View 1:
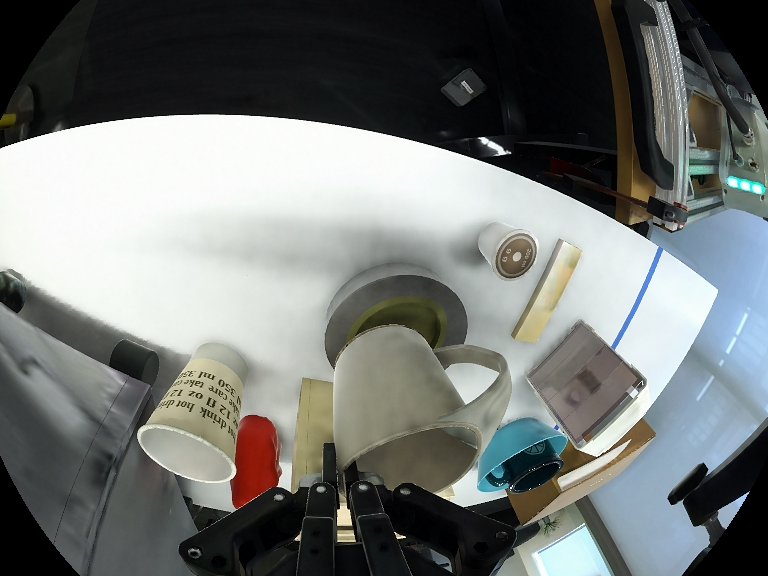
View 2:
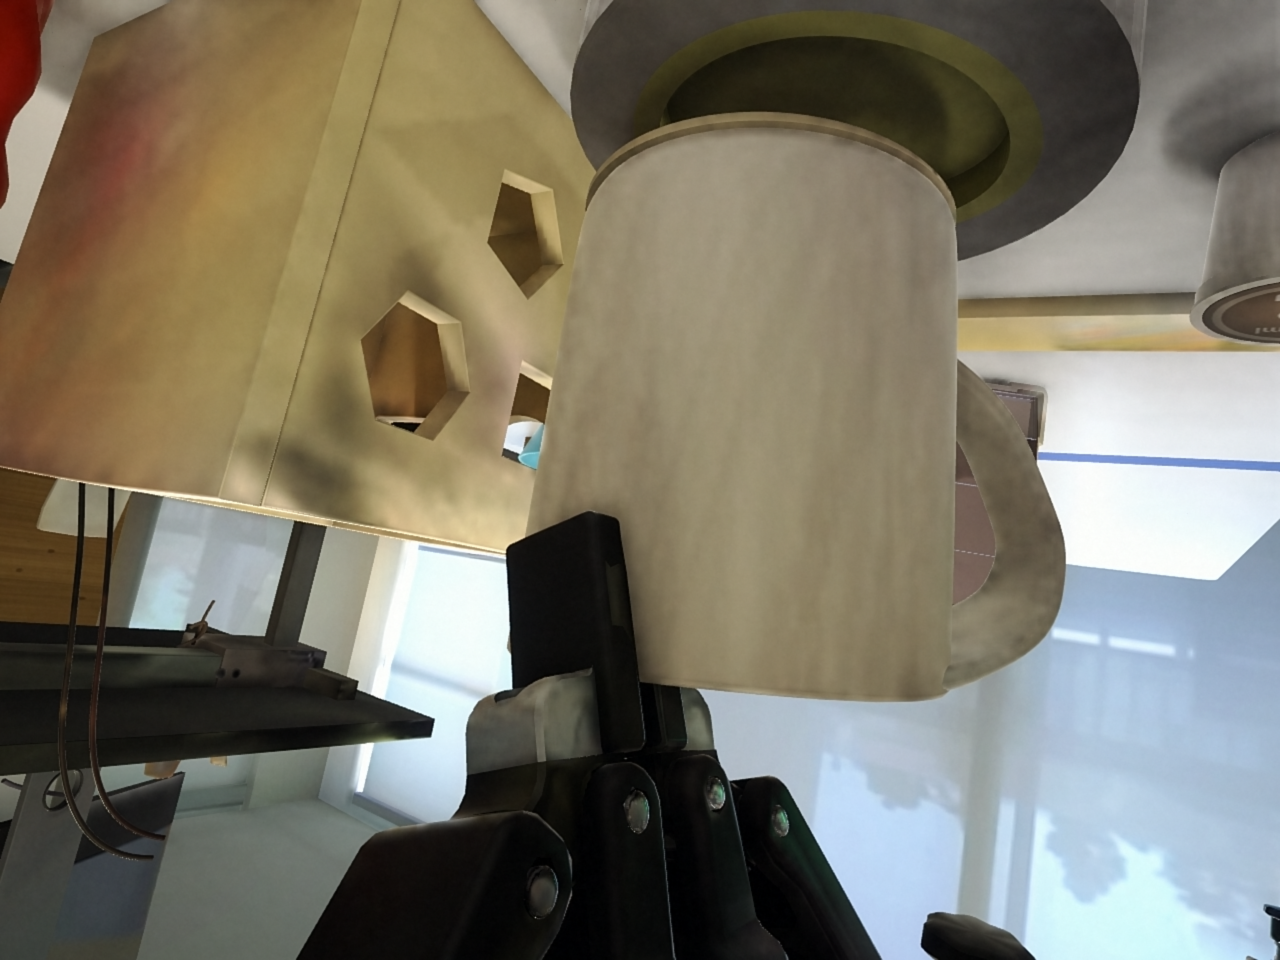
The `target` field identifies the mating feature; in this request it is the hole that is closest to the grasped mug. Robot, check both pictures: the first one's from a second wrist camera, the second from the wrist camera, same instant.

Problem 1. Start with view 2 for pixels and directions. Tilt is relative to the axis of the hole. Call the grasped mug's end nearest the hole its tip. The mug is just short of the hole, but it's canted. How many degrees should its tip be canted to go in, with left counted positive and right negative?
-3°
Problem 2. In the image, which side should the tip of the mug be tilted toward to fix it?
Right
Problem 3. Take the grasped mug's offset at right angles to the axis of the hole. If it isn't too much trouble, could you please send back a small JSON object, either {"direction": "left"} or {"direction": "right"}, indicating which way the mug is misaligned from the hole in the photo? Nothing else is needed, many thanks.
{"direction": "left"}
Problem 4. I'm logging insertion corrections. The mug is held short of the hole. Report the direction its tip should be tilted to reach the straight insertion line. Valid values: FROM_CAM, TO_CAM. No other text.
TO_CAM
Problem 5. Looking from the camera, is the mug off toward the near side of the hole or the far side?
Near side
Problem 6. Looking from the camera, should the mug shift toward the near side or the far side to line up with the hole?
Far side
